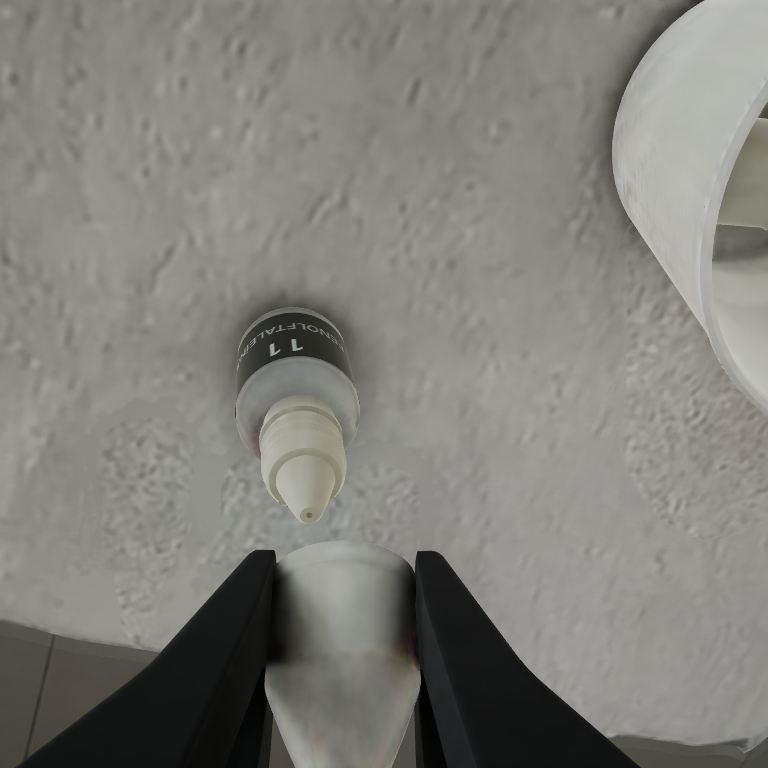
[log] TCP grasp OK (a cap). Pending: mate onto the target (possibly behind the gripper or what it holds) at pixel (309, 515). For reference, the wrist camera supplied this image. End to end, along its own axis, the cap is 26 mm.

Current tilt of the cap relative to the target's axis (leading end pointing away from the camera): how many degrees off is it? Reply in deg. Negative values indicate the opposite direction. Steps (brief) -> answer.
If it were straight, the cap would be seen about 40° from end-on
It's seen about 58° from end-on
Its tail end leans 58 - 40 = 18° farther from the camera, so its leading end points closer to the camera
Answer: -18
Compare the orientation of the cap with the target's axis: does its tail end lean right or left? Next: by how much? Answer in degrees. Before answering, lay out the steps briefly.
Leading end at (341, 582)
20 mm back along its center line: (343, 734)
If it were straight, that would be at (353, 701)
The difference has a component of 12.1 px left
At about 8.95 px/mm, that's 12.1 / 8.95 = 1.4 mm
Its tail end leans asin(1.4 / 20) = 4° that way, so its leading end points right
Answer: 4° left
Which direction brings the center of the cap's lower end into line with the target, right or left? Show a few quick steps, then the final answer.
Leading end at (341, 582), target at (309, 515)
Gap along the axis ≈ 15.3 mm
Pushed straight on, it lands at (335, 513)
Its miss has a component of 26.0 px right
Scale that way ≈ 6.87 px/mm
Offset = 26.0 / 6.87 = 3.8 mm
Answer: Left
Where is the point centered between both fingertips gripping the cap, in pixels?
(345, 586)
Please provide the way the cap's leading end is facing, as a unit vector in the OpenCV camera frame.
[-0.05, -0.71, 0.71]
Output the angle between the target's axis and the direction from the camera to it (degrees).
35
